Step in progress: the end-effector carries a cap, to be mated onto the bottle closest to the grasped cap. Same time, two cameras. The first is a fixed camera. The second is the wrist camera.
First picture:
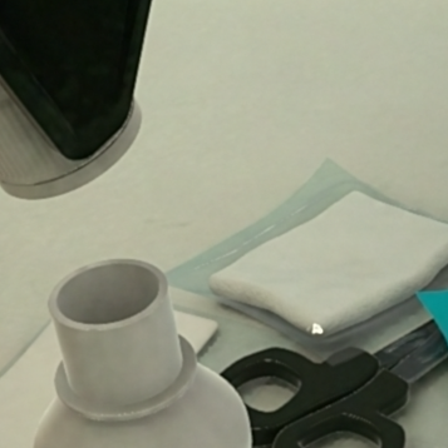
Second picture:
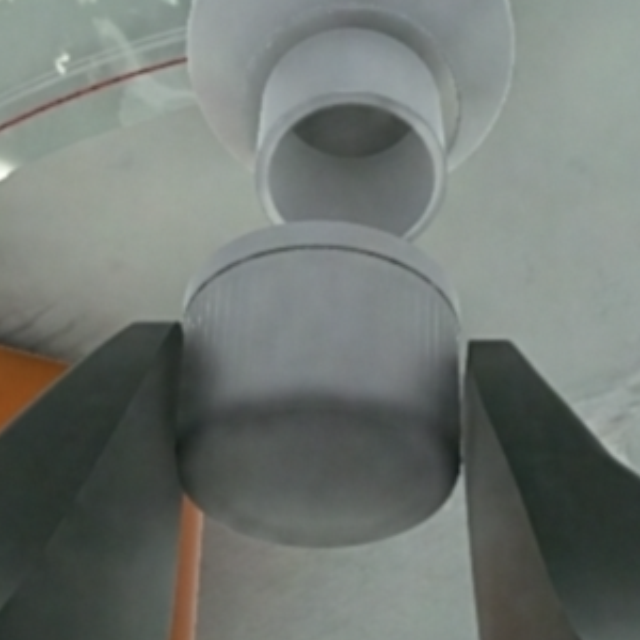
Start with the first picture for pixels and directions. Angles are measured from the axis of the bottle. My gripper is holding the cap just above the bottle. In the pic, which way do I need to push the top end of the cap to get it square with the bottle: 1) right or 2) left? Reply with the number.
1
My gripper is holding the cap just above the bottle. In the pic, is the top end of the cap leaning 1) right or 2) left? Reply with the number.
2
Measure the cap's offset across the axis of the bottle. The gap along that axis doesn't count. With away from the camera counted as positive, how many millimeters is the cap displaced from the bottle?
3 mm
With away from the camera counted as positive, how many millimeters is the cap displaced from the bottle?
3 mm
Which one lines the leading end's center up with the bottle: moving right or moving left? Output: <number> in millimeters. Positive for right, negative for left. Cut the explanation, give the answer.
+1
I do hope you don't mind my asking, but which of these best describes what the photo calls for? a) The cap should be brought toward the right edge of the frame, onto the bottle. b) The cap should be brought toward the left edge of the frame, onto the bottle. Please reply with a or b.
a
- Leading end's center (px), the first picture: (68, 143)
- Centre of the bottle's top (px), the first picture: (108, 292)
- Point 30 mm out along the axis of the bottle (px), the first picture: (75, 152)
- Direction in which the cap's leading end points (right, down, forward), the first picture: [0.35, 0.62, 0.70]
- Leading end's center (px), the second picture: (322, 314)
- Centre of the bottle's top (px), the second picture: (351, 179)
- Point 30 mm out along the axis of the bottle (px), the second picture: (351, 315)
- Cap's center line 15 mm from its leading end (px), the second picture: (318, 433)
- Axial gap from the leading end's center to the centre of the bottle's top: 30 mm
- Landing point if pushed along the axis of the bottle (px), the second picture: (325, 176)
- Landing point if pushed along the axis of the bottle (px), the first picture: (101, 284)
